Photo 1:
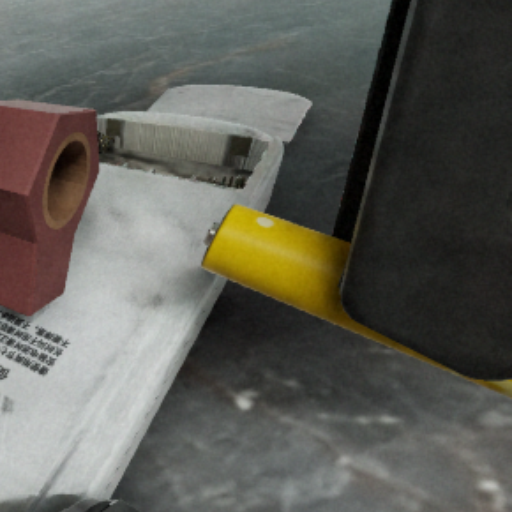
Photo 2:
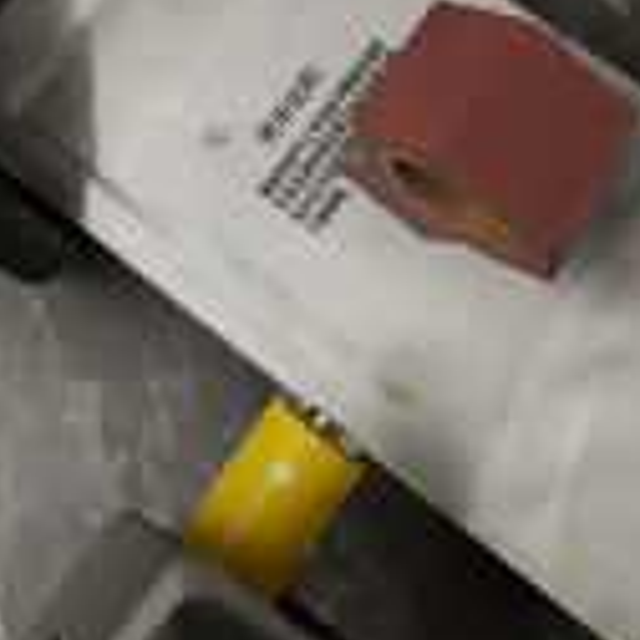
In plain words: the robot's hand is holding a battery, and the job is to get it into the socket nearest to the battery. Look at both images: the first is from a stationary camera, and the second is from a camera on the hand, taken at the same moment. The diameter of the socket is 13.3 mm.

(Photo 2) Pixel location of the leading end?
[331, 415]

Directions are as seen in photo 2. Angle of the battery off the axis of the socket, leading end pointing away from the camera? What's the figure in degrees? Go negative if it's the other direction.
-9

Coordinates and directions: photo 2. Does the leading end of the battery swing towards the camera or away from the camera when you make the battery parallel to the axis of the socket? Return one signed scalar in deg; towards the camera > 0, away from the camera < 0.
-9

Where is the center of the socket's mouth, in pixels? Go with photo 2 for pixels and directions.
[449, 203]

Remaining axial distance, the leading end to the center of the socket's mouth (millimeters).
21 mm

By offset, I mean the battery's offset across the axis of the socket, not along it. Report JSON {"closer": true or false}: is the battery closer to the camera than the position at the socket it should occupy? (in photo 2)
{"closer": false}

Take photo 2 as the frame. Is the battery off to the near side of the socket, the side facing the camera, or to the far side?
far

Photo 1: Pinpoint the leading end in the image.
[208, 232]

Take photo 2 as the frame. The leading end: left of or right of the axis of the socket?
Right

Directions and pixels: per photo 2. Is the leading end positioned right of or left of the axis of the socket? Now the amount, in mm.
Right, 2 mm

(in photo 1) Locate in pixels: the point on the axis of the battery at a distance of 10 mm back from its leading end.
[284, 261]

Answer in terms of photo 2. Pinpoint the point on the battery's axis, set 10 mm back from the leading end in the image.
[264, 510]

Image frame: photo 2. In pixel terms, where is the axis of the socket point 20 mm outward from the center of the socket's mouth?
[322, 385]

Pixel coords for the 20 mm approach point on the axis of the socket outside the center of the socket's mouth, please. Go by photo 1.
[198, 211]

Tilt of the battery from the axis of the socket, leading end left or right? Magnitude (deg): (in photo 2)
Right, 1°

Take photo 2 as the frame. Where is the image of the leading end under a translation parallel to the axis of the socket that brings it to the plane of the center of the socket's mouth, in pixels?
[462, 224]

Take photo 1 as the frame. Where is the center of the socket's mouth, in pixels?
[68, 182]

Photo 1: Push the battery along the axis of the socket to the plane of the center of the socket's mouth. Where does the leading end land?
[73, 199]

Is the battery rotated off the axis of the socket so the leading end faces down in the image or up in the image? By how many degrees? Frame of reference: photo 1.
Up, 8°

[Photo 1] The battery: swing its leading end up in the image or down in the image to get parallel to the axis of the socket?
Down

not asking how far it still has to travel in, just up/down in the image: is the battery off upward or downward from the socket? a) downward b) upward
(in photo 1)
a

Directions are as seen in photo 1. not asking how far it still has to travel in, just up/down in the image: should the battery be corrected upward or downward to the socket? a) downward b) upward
b
